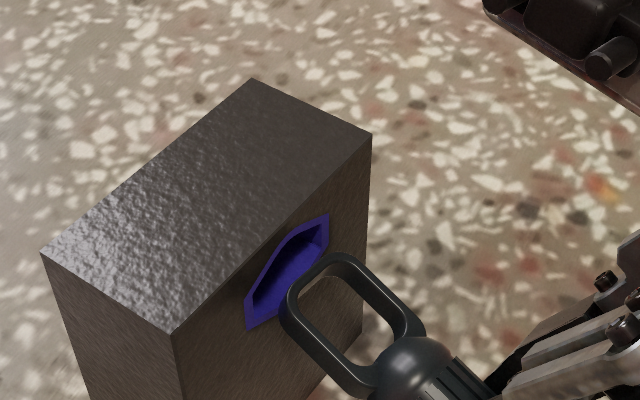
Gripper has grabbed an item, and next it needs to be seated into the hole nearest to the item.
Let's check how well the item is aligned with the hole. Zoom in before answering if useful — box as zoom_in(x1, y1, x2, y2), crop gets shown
zoom_in(190, 100, 490, 400)
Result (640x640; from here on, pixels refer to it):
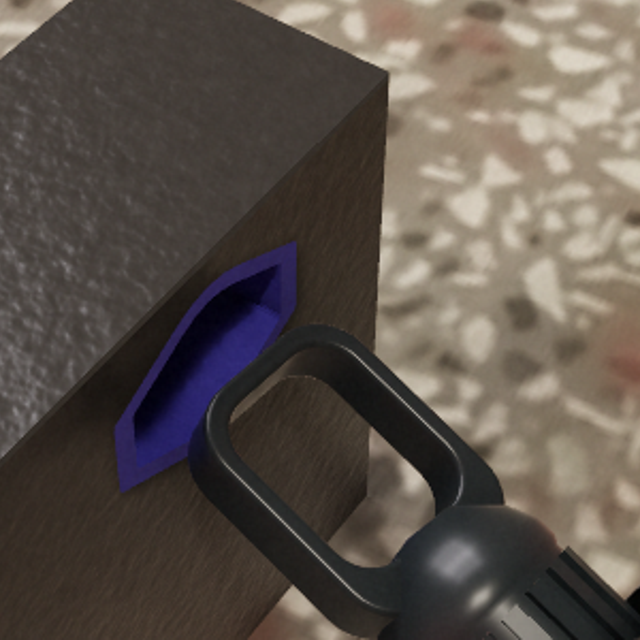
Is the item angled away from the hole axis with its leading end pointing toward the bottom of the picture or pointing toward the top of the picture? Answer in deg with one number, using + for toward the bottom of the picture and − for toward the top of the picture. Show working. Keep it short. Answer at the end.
Leading end at [242, 376]
30 mm back along its center line: [407, 538]
If it were straight, that would be at [435, 485]
The difference has a component of 61.6 px toward the bottom of the picture
At about 7.92 px/mm, that's 61.6 / 7.92 = 7.8 mm
Its rear end leans asin(7.8 / 30) = 15° that way, so its leading end points toward the top of the picture
=> -15
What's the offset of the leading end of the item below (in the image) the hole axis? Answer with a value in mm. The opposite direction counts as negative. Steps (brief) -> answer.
Leading end at [242, 376], hole at [210, 363]
Gap along the axis ≈ 4.8 mm
Pushed straight in, it lands at [213, 360]
Its miss has a component of 4.8 px toward the top of the picture
Scale that way ≈ 7.58 px/mm
Offset = 4.8 / 7.58 = 0.6 mm
=> -0.6
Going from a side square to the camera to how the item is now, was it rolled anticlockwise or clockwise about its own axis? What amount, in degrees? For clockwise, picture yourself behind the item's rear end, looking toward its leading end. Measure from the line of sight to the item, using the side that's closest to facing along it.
clockwise, 30°
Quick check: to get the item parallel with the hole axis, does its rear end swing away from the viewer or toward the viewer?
toward
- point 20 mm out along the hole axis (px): [335, 434]
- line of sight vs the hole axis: 67°
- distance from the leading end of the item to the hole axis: 0.7 mm
